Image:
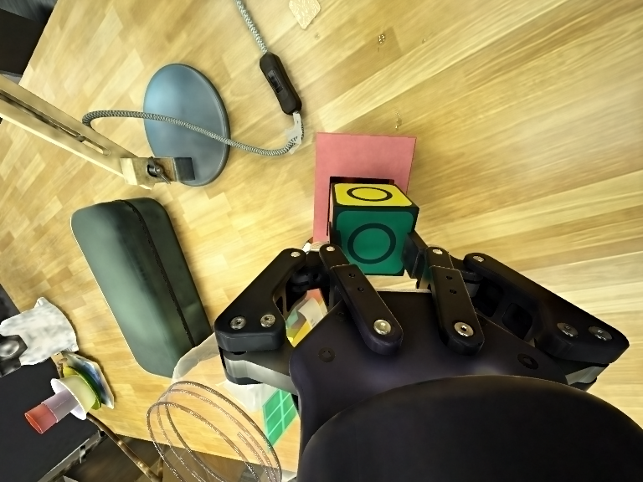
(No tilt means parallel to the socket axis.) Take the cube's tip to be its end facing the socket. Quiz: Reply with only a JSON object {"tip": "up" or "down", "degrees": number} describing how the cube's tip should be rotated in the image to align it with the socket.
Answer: {"tip": "down", "degrees": 7}

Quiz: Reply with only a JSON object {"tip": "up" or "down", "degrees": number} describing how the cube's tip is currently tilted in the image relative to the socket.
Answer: {"tip": "up", "degrees": 7}

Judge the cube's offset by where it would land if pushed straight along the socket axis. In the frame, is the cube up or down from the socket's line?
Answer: It's down from the line in the frame.

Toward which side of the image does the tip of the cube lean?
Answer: Left

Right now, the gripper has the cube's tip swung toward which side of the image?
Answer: Left

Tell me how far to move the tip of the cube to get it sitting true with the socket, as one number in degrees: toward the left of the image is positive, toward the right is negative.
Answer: -3°
